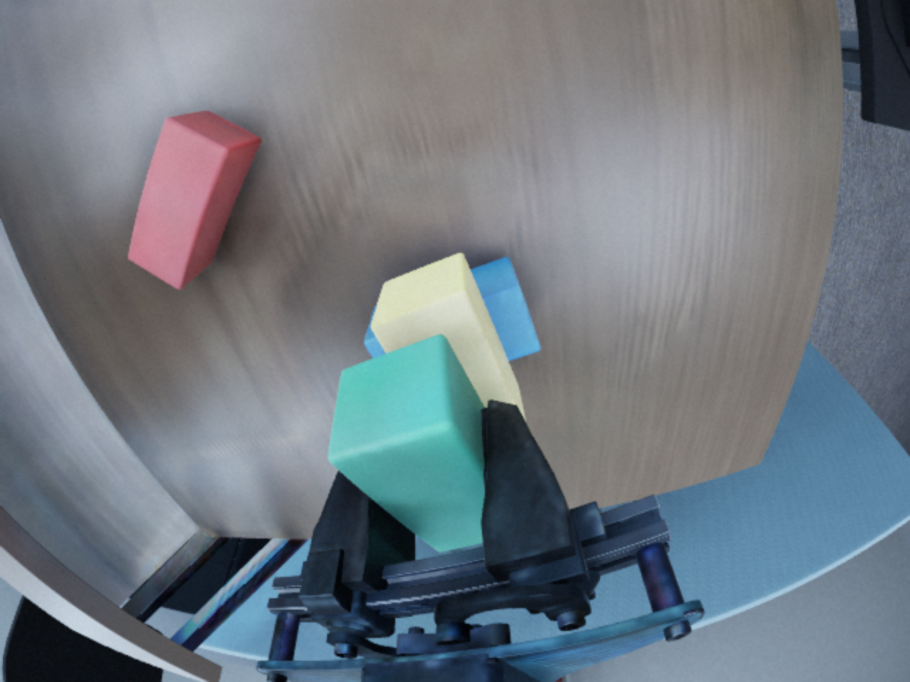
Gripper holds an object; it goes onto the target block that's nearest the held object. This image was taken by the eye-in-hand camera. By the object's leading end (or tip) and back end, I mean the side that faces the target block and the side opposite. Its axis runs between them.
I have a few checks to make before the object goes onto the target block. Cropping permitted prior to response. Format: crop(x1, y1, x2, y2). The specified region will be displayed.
crop(240, 230, 620, 610)
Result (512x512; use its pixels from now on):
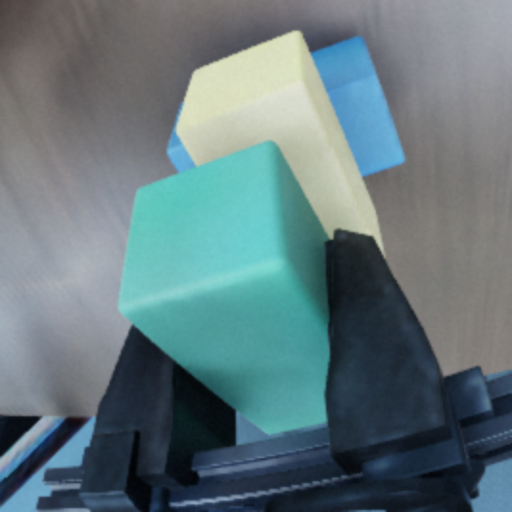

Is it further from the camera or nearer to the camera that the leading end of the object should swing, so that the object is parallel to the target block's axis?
Further

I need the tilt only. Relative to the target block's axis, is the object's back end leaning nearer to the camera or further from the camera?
Further

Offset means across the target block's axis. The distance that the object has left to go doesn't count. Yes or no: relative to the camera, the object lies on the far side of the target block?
Yes

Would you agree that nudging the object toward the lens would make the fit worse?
No

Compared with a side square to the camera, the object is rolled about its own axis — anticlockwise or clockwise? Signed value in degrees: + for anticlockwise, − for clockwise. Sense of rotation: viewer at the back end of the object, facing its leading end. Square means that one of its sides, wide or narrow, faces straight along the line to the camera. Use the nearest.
+22

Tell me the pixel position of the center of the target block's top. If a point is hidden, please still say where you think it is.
(293, 216)

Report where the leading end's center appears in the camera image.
(265, 255)

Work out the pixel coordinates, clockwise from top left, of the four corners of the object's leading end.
(133, 186), (273, 133), (368, 304), (260, 335)

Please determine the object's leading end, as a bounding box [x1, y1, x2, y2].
[133, 133, 368, 335]

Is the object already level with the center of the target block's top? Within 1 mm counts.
No

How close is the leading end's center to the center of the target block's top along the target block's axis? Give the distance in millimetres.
8 mm

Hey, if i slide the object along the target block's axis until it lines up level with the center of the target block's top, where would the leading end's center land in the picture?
(266, 231)

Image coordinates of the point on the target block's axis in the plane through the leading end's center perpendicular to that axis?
(294, 239)

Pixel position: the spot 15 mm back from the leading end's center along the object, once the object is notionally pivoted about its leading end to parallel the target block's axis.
(264, 306)
